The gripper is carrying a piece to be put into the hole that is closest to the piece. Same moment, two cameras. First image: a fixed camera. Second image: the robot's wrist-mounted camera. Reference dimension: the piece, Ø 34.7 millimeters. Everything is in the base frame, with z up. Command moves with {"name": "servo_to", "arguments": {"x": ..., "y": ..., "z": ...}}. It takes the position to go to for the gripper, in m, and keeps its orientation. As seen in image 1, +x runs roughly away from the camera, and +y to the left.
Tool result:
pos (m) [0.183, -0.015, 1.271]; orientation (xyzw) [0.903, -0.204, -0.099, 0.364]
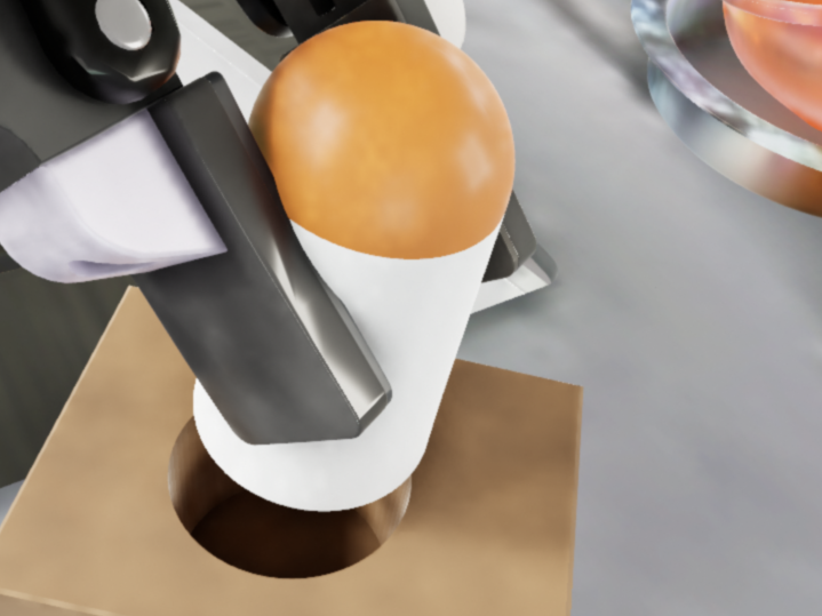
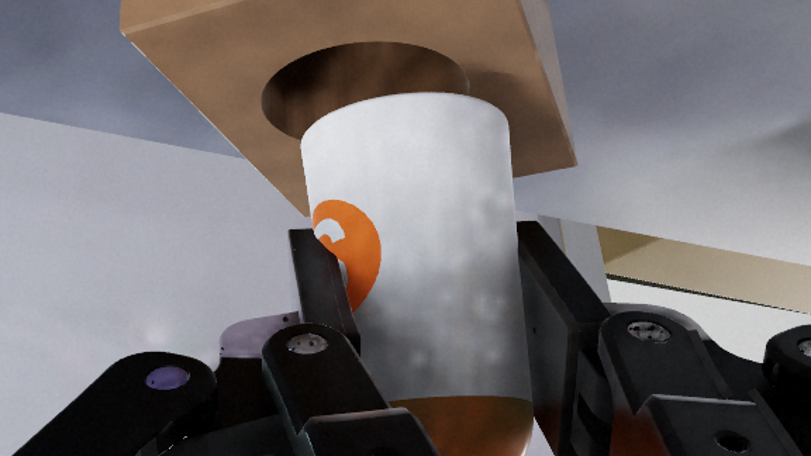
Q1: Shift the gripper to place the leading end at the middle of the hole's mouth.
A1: {"name": "servo_to", "arguments": {"x": 0.177, "y": -0.013, "z": 1.263}}
